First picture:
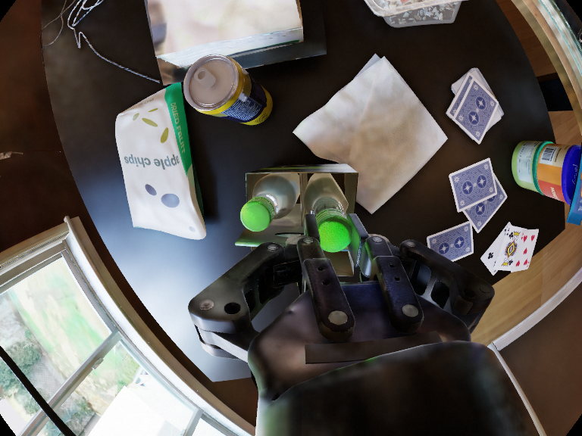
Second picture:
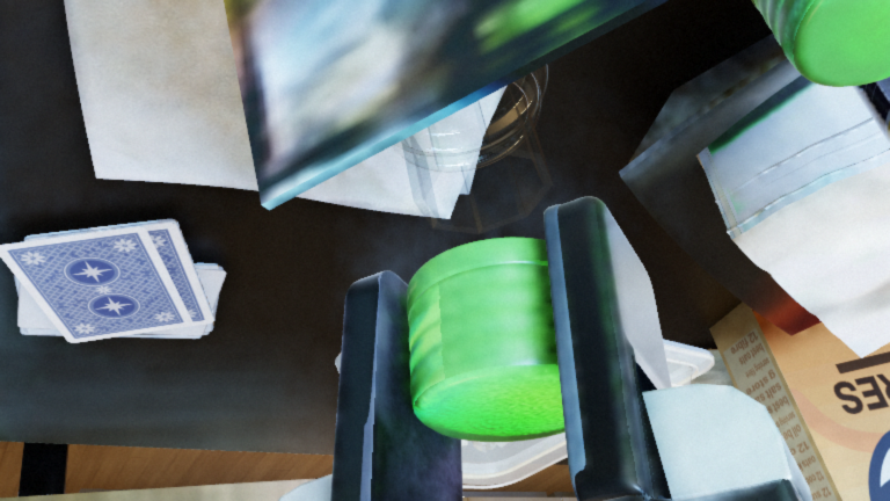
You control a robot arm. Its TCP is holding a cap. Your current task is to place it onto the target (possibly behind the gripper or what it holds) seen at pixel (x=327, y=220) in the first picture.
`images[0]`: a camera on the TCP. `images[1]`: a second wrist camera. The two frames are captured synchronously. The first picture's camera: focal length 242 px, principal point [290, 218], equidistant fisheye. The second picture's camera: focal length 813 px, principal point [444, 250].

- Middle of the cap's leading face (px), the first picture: [330, 225]
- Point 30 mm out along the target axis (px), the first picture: [328, 234]
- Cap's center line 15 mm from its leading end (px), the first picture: [333, 233]
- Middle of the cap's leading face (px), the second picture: [501, 287]
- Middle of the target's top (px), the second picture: [484, 192]
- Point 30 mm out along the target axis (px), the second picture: [533, 380]
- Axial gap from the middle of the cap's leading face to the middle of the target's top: 15 mm
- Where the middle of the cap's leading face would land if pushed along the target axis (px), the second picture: [478, 200]
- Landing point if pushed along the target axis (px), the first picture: [329, 219]
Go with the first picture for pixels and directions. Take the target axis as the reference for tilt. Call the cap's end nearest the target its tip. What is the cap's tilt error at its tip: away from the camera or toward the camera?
The tip is off by 3.2° toward the camera.
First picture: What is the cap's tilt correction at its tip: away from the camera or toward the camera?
The tip needs 3.2° away from the camera.
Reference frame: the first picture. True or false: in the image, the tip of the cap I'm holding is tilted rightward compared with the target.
False
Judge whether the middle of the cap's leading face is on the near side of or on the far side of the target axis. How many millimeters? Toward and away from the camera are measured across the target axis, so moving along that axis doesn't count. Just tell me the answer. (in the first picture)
Near side, 1 mm
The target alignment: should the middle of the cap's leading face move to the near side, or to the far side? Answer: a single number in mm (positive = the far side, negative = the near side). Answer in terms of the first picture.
1
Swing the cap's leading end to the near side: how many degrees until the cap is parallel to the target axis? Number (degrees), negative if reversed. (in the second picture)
-0.2
